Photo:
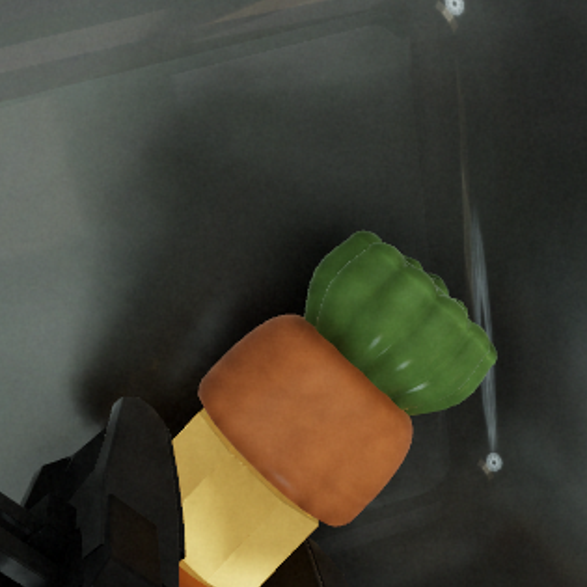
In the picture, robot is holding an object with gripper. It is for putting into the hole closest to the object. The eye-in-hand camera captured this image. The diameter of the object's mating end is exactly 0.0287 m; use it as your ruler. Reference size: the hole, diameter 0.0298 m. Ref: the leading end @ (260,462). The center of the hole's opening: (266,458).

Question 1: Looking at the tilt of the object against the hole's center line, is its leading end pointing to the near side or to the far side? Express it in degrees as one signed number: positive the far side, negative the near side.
0
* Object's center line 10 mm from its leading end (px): (223,502)
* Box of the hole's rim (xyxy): [203, 399, 327, 519]
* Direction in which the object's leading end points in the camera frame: [0.67, -0.74, -0.12]
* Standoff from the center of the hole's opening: 1.7 mm
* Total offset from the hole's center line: 2.2 mm
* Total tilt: 1°
